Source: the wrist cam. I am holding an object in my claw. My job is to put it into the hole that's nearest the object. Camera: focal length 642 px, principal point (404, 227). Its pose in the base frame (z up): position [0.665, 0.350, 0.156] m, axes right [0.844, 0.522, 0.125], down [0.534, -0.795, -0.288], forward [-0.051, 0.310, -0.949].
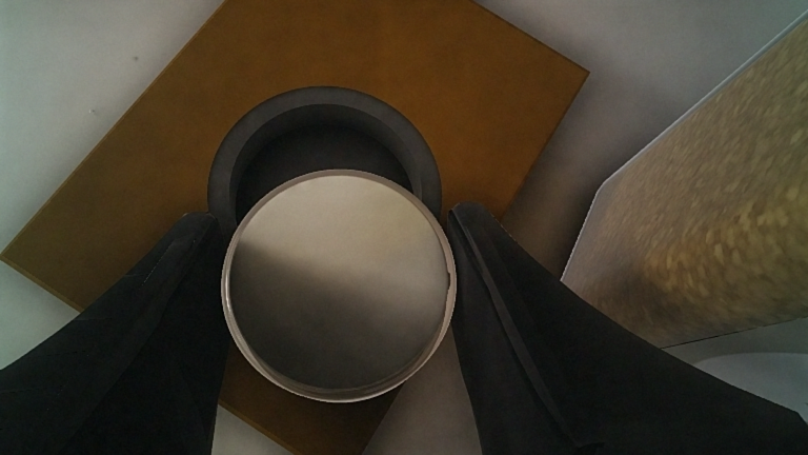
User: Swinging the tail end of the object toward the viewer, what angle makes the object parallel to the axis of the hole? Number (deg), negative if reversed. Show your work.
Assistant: Lower end at (342, 294)
10 mm back along its center line: (341, 285)
If it were straight, that would be at (344, 283)
The difference has a component of 1.6 px toward the viewer
At about 5.66 px/mm, that's 1.6 / 5.66 = 0.3 mm
Its tail end leans asin(0.3 / 10) = 2° that way, so its lower end points away from the viewer
So: -2
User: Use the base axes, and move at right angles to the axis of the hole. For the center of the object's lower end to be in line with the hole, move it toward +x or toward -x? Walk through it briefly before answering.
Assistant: Move to the right ≈ -4.8 mm, along [0.88, 0.48, 0.00]
Move away from the viewer ≈ 23.1 mm, along [-0.48, 0.88, 0.00]
x: -4.8 × 0.88 + 23.1 × -0.48 = -15.3 mm
So: -x
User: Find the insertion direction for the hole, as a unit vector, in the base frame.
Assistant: [0.00, 0.00, -1.00]
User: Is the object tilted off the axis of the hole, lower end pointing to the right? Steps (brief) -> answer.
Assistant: Lower end at (342, 294)
10 mm back along its center line: (341, 285)
If it were straight, that would be at (344, 283)
The difference has a component of 3.6 px to the left
At about 5.77 px/mm, that's 3.6 / 5.77 = 0.6 mm
Its tail end leans asin(0.6 / 10) = 3° that way, so its lower end points to the right
So: yes
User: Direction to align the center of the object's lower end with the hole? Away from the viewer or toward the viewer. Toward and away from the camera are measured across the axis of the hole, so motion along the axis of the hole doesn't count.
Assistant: away
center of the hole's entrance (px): (327, 190)
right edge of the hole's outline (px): (421, 198)
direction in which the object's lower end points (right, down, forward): [-0.06, 0.27, 0.96]
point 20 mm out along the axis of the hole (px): (328, 151)
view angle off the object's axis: 10°
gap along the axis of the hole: 6.9 mm
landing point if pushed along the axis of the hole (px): (341, 301)
